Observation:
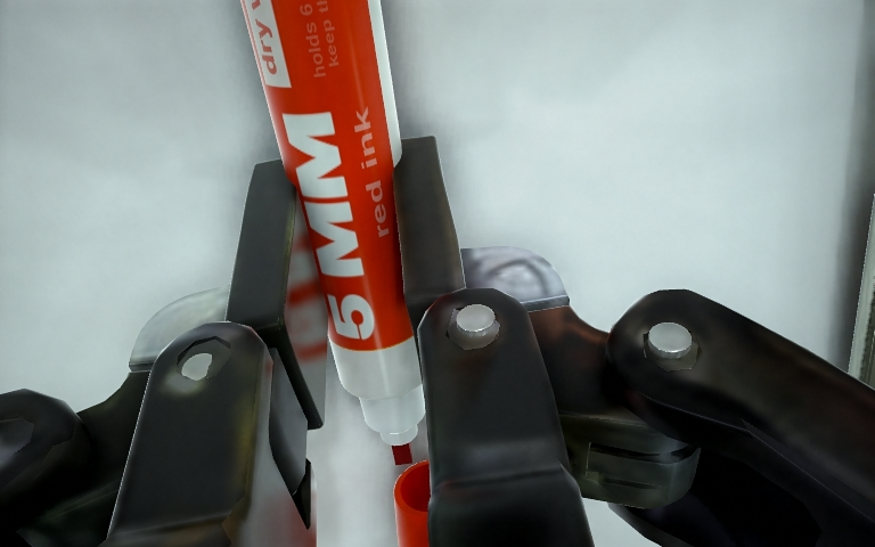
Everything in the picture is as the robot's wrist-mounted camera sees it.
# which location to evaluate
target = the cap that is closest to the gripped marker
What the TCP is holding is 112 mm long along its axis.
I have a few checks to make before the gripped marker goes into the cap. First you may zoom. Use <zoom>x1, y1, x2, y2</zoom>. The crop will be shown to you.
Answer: <zoom>320, 280, 560, 520</zoom>
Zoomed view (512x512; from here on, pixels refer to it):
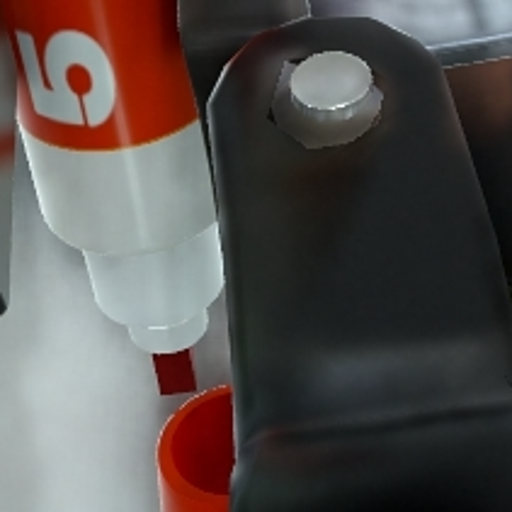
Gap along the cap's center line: 8.6 mm
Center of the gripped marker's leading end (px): (178,381)
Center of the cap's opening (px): (236,441)
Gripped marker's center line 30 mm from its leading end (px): (121,101)
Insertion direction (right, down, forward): [0.12, 0.85, 0.51]

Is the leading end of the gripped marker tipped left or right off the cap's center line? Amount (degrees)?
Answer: Right, 0.3°
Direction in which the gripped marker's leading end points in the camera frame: [0.12, 0.86, 0.50]
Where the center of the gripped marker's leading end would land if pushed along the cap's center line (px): (192,449)

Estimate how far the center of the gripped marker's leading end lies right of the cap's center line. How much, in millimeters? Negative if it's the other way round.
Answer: -4.1
